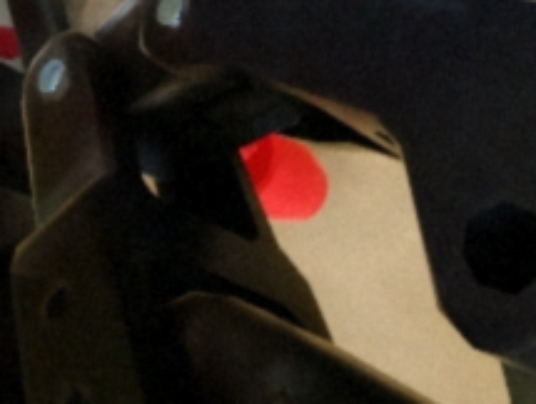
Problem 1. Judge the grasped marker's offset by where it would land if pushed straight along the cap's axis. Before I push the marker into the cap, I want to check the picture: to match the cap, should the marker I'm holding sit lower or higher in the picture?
lower
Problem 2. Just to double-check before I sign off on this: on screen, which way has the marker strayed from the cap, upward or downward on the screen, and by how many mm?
Upward, 2 mm
